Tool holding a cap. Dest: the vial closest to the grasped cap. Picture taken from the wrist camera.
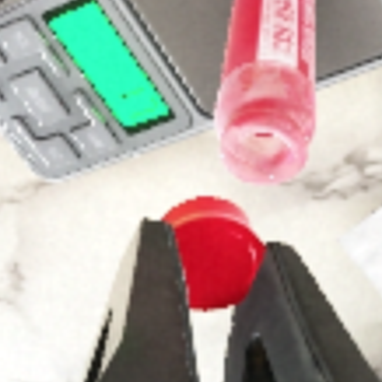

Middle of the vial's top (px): (263, 155)
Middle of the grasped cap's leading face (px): (203, 236)
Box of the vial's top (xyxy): [218, 120, 308, 187]
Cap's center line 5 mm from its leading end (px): (206, 253)
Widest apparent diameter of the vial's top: 90 px
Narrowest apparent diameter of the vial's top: 67 px
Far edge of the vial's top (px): (258, 187)
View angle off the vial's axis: 42°
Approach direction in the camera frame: [0.11, -0.54, 0.83]
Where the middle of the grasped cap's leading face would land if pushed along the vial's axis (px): (213, 171)
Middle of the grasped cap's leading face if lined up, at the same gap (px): (257, 220)
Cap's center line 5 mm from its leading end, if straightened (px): (200, 258)
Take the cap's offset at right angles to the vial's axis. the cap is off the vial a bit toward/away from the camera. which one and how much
away, 5.1 mm
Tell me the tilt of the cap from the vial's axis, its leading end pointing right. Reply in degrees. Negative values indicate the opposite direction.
-10
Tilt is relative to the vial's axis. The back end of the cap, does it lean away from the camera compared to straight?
No
